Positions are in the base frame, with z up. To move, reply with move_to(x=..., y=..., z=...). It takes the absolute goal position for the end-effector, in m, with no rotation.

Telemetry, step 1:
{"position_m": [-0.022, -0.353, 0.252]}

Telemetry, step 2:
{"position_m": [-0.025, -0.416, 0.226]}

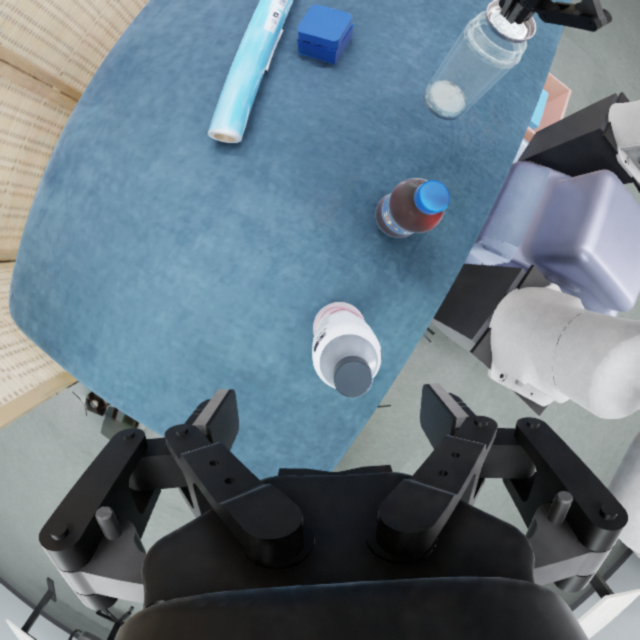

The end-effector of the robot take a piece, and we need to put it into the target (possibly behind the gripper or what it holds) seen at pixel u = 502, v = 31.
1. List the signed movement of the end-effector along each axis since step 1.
[-0.003, -0.063, -0.026]
